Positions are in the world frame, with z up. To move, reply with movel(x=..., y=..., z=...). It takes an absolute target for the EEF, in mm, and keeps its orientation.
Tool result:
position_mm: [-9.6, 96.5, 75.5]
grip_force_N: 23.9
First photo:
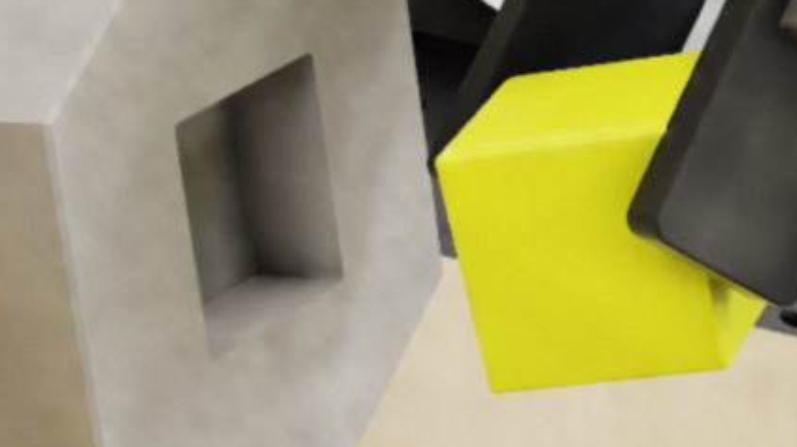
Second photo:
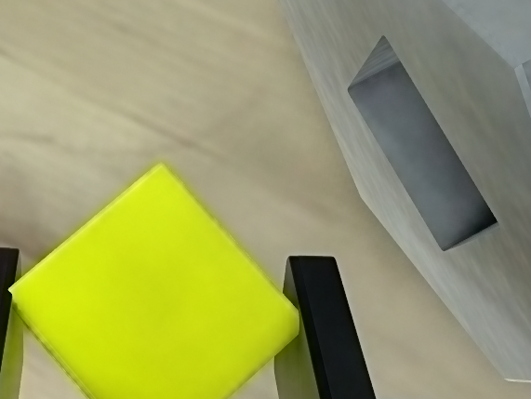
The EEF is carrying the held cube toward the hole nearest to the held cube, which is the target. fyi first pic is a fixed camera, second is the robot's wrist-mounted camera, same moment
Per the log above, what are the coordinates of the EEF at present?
[-9.6, 96.5, 75.5]
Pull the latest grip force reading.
23.9 N
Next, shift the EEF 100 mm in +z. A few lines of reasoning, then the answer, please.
Now at [-9.6, 96.5, 75.5]
Move by [0.0, 0.0, 100.0]
x: -9.6 + 0.0 = -9.6
y: 96.5 + 0.0 = 96.5
z: 75.5 + 100.0 = 175.5
=> movel(x=-9.6, y=96.5, z=175.5)
